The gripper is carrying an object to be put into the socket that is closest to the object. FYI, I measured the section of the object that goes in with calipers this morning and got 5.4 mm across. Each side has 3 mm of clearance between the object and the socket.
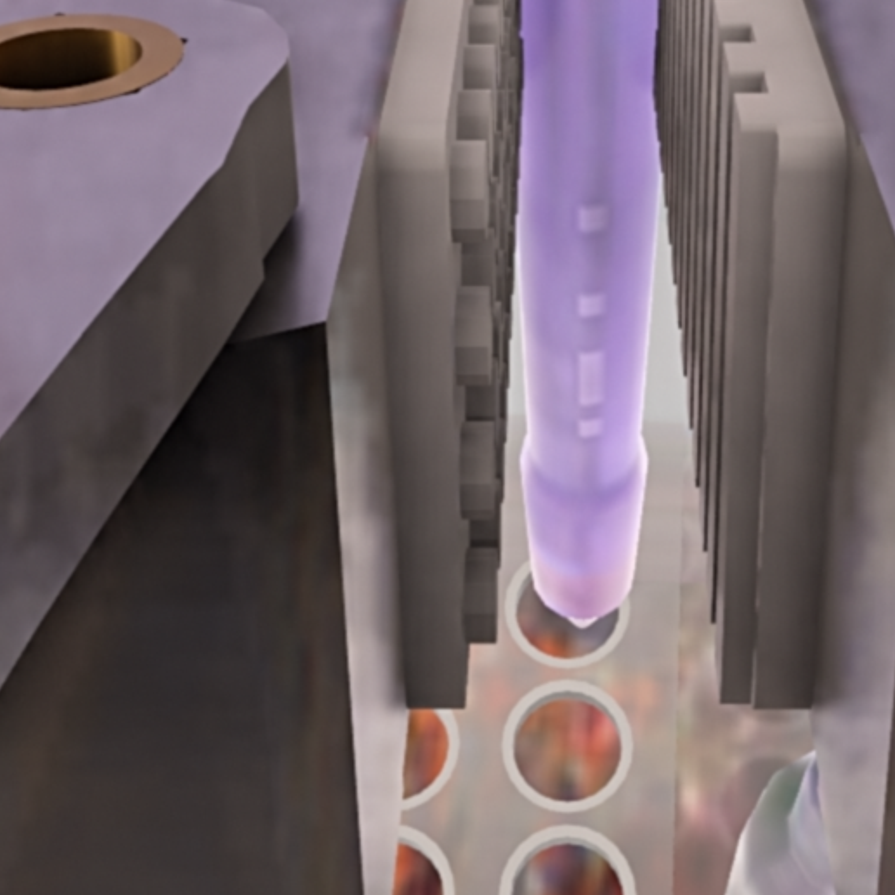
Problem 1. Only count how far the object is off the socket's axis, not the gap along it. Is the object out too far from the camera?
No
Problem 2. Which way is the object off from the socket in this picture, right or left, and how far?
Right, 1.6 mm
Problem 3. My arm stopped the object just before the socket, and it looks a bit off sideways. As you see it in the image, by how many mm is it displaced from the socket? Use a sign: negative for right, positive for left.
-1.6 mm
